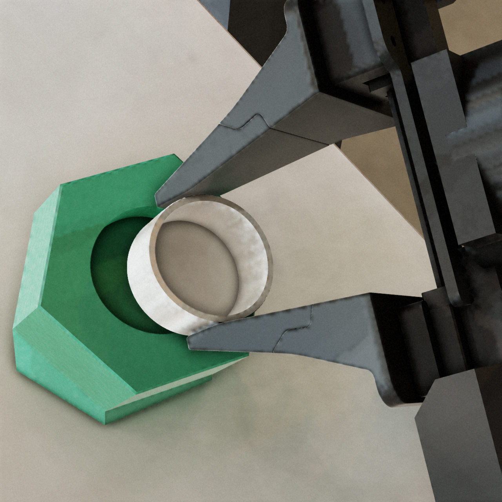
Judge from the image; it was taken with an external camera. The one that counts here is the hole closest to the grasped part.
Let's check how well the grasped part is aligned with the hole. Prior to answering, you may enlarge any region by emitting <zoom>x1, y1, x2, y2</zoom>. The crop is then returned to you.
<zoom>30, 110, 340, 420</zoom>
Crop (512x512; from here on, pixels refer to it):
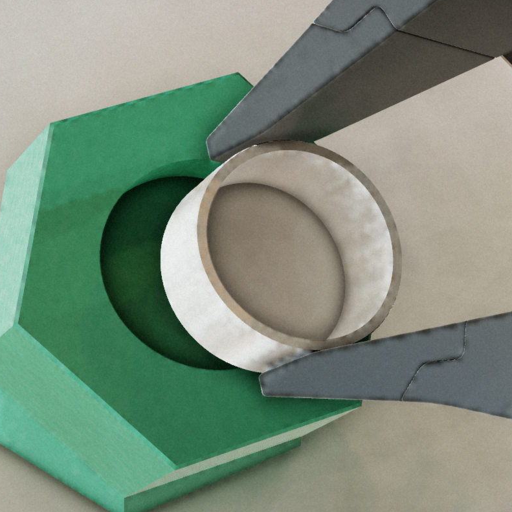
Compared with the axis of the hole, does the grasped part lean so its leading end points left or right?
Left
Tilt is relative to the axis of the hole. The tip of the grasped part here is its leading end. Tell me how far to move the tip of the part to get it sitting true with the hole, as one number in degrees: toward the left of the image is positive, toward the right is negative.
-6°
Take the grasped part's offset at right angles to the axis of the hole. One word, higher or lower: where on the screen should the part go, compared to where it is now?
higher
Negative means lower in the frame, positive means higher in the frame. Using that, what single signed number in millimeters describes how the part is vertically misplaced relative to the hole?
-3.8 mm
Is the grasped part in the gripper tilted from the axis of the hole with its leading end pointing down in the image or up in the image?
Down
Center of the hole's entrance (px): [208, 265]
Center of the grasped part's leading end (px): [254, 276]
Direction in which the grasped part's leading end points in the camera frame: [-0.46, 0.29, 0.84]
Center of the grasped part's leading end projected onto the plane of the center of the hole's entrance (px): [237, 288]
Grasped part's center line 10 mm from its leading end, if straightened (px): [273, 262]
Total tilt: 6°
